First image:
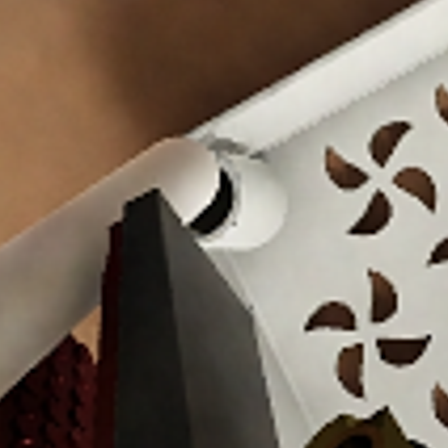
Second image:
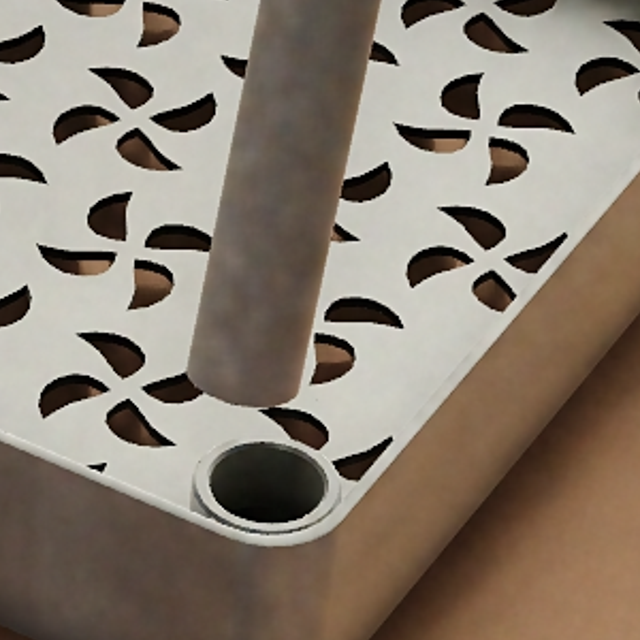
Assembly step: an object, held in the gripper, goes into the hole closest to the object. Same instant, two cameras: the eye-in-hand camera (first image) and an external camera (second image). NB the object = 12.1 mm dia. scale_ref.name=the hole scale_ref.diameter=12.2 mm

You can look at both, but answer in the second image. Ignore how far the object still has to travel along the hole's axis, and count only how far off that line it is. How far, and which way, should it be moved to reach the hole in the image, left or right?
3.6 mm right

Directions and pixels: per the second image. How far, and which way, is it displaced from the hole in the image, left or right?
3.6 mm left

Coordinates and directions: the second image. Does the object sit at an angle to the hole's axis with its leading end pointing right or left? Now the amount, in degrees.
Left, 6 deg

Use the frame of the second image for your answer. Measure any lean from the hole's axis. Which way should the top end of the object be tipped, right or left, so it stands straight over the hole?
It should be tipped left.

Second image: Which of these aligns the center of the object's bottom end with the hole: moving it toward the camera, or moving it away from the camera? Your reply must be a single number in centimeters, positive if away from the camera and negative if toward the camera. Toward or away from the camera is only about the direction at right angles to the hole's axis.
-0.03

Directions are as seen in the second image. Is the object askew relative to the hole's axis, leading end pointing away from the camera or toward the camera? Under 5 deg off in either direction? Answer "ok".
Toward

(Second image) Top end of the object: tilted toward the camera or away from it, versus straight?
Away
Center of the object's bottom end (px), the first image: (180, 175)
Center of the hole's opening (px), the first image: (195, 196)
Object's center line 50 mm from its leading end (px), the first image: (94, 243)
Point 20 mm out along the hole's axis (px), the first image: (150, 191)
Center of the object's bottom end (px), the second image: (242, 381)
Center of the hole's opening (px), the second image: (267, 482)
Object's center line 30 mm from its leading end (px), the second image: (294, 126)
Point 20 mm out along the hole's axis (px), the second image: (280, 340)
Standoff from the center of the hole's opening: 1.36 cm
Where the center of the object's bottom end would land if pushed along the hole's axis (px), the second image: (233, 477)
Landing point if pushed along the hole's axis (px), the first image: (210, 180)

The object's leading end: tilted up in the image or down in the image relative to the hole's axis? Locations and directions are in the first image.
Up

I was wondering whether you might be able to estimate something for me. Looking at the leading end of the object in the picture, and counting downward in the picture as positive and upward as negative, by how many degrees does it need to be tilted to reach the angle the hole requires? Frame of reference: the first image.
+12°
